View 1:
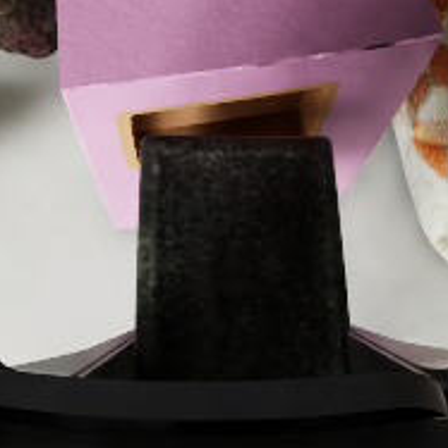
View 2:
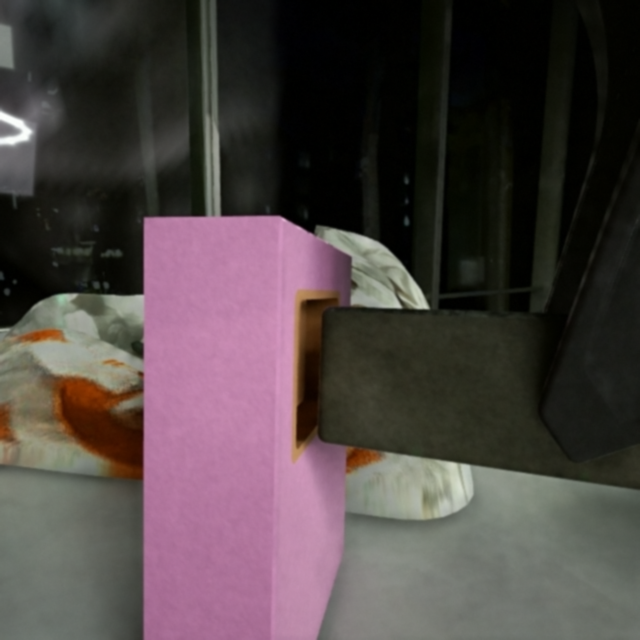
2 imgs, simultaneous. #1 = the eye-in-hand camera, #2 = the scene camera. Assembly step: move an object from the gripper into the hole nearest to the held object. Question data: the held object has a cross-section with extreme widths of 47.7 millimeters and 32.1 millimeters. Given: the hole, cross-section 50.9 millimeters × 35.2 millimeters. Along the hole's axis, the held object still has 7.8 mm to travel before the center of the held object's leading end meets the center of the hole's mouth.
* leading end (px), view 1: [232, 156]
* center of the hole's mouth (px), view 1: [227, 130]
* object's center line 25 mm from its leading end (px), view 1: [234, 246]
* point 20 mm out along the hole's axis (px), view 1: [241, 198]
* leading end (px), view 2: [348, 365]
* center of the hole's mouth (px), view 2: [321, 361]
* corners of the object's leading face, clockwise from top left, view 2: [318, 306], [372, 309], [369, 406], [313, 443]
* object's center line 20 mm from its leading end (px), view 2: [420, 370]
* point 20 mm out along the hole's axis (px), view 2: [392, 365]
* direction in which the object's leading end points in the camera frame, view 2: [-0.93, -0.04, 0.37]
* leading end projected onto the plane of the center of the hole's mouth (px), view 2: [320, 363]
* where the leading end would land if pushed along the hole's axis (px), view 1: [226, 131]

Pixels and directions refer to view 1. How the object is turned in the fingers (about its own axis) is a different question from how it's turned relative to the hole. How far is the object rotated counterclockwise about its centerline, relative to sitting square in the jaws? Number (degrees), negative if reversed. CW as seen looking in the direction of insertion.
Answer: -6

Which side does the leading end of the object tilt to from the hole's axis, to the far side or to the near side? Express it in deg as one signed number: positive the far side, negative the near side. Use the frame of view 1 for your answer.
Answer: 1

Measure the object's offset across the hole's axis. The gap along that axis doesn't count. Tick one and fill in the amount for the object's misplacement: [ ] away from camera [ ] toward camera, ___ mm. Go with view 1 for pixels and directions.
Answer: Away from camera, 0.7 mm

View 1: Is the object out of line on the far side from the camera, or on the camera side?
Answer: On the far side from the camera, 0.7 mm.

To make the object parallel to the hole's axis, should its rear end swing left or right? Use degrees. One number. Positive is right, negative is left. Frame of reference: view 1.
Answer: 9

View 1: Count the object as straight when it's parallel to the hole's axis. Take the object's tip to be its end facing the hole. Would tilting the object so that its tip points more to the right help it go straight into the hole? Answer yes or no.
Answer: no

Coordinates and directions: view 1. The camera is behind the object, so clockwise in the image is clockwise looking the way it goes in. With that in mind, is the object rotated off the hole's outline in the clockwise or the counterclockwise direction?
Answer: It's rotated off in the clockwise direction.
